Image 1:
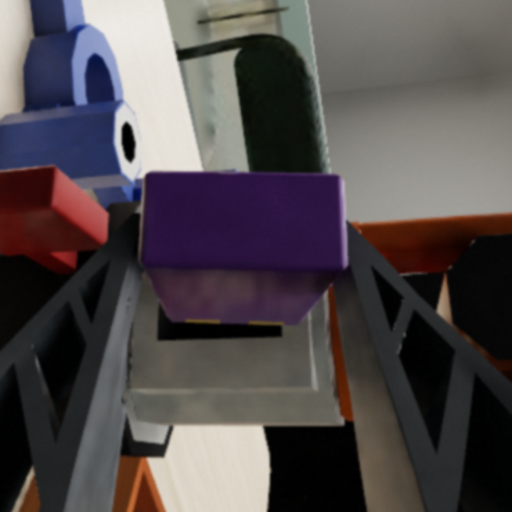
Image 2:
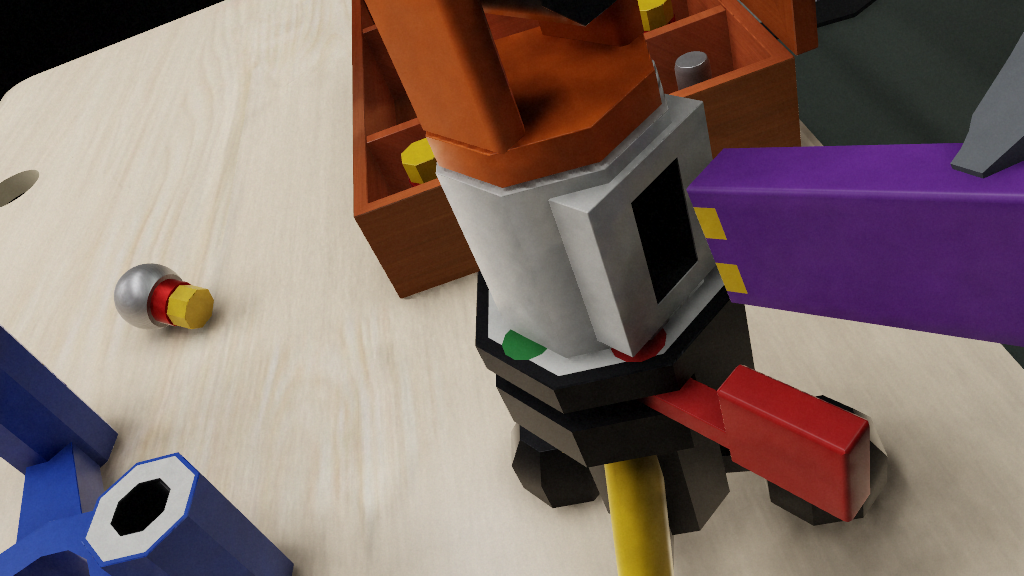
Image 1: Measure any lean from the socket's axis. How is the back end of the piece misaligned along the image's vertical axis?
Tilted down
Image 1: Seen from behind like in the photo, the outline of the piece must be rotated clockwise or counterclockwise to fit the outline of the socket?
counterclockwise
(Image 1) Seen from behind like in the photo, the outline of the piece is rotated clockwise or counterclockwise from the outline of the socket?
clockwise
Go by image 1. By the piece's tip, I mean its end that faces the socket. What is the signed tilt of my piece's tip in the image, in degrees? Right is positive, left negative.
-13°
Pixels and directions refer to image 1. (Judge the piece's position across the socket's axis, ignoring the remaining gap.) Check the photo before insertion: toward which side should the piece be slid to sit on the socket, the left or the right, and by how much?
The left, 6.1 mm
